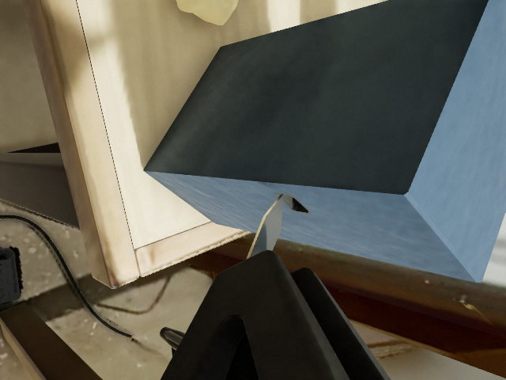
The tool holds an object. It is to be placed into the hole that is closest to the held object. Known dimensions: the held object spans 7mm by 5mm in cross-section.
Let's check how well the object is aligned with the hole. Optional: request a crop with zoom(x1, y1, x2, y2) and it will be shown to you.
zoom(210, 140, 340, 270)
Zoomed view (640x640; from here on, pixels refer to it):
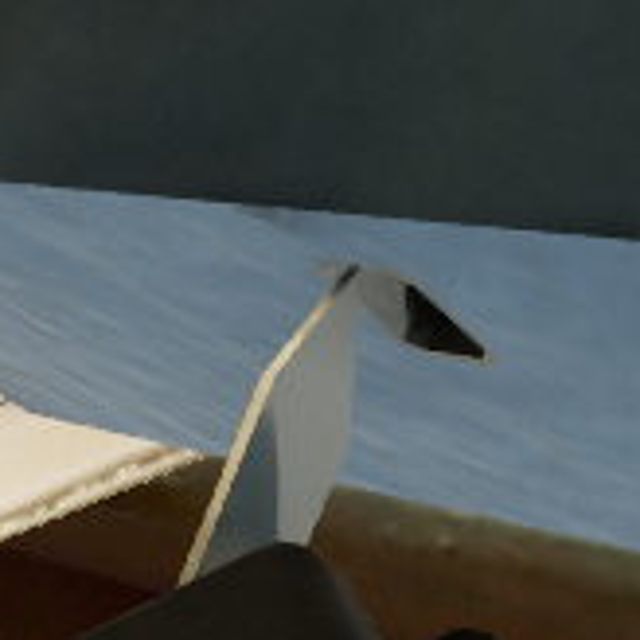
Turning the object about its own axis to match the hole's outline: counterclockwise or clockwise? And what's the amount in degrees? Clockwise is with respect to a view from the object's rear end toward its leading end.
0°
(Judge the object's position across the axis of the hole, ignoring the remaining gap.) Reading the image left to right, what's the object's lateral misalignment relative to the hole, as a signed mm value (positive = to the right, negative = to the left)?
-3.3 mm
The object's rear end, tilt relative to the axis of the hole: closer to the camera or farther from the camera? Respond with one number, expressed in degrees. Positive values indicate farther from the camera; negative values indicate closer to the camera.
-12
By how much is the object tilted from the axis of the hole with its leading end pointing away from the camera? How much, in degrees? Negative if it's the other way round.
12
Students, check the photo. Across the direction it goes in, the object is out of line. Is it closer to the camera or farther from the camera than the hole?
Closer
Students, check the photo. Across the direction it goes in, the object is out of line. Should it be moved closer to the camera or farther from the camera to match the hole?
Farther
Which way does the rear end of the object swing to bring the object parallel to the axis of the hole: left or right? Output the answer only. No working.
left
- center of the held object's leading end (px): (355, 267)
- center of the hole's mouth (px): (408, 313)
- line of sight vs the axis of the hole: 72°
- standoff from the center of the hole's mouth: 0.9 mm
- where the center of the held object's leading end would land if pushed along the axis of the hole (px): (364, 251)
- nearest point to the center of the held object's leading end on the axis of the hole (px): (400, 329)
